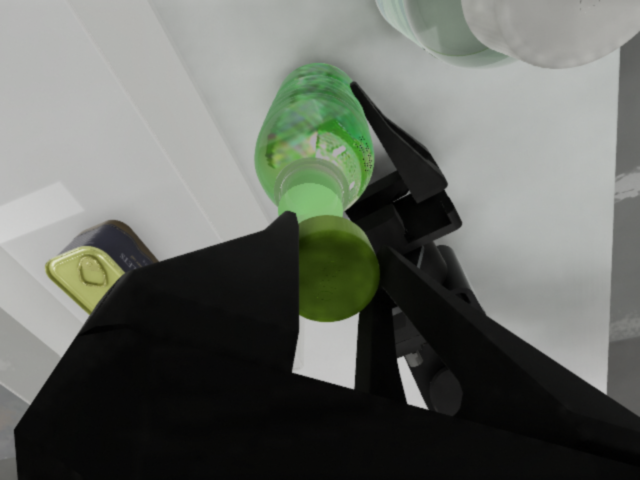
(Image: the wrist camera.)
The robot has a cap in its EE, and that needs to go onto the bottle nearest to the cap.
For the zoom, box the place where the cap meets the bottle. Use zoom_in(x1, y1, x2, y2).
zoom_in(230, 130, 440, 340)
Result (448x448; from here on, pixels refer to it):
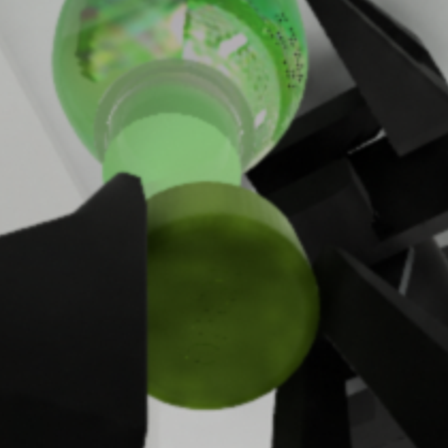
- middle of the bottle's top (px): [171, 176]
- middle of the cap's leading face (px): [203, 277]
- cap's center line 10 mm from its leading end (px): [210, 308]
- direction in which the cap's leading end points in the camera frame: [-0.07, -0.38, 0.92]
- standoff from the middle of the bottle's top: 33 mm
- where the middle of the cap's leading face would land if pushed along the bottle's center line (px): [206, 167]
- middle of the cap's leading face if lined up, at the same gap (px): [161, 287]
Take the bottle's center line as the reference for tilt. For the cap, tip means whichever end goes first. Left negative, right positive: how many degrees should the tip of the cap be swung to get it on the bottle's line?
5°
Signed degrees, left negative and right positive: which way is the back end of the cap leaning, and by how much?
+5°
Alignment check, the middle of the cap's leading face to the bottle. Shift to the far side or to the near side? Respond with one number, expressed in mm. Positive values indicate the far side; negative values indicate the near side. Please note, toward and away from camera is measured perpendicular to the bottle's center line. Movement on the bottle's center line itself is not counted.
2
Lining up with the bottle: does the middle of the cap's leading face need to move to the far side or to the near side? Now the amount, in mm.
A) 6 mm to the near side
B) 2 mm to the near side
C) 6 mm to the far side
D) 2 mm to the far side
D
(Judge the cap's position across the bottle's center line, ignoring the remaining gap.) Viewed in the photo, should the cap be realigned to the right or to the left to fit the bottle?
Left
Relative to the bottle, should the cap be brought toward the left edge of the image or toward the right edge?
It should be brought toward the left edge.
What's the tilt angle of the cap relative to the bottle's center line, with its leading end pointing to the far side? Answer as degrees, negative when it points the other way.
13
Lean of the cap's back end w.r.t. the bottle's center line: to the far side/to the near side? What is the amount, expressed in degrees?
13° to the near side
